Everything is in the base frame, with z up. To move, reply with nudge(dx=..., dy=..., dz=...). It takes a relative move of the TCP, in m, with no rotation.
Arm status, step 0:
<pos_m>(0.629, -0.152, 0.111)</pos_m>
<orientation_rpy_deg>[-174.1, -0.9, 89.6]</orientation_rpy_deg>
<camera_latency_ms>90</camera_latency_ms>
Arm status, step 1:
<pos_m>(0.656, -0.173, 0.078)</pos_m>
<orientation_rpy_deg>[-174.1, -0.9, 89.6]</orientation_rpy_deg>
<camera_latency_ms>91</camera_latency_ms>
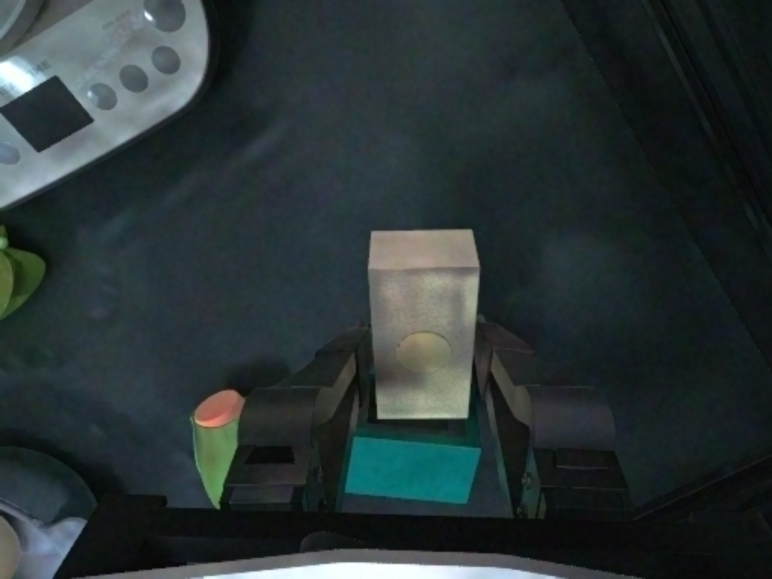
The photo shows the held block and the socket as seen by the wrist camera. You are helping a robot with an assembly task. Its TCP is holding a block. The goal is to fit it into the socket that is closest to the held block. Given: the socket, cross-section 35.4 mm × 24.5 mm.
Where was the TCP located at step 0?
(0.629, -0.152, 0.111)

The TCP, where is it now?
(0.656, -0.173, 0.078)
